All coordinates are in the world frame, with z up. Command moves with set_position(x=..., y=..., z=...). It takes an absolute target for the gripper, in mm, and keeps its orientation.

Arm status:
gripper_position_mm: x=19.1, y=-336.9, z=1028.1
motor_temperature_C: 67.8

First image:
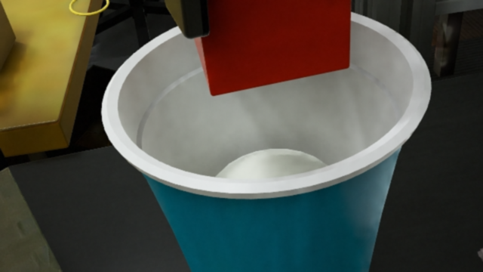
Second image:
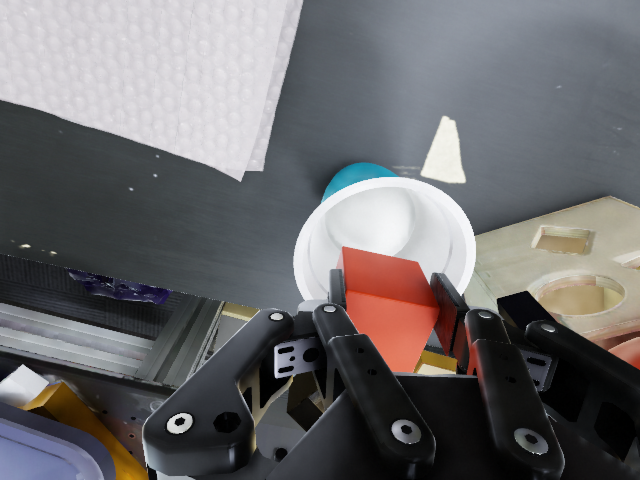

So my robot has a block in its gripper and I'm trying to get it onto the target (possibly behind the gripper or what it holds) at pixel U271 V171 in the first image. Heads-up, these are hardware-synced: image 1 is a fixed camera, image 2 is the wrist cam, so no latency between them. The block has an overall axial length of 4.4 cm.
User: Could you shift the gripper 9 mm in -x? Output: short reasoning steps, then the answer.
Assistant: Now at x=19.1, y=-336.9, z=1028.1
Move by x=-9.0, y=0.0, z=0.0
x: 19.1 - 9.0 = 10.1
y: -336.9 + 0.0 = -336.9
z: 1028.1 + 0.0 = 1028.1
Answer: set_position(x=10.1, y=-336.9, z=1028.1)
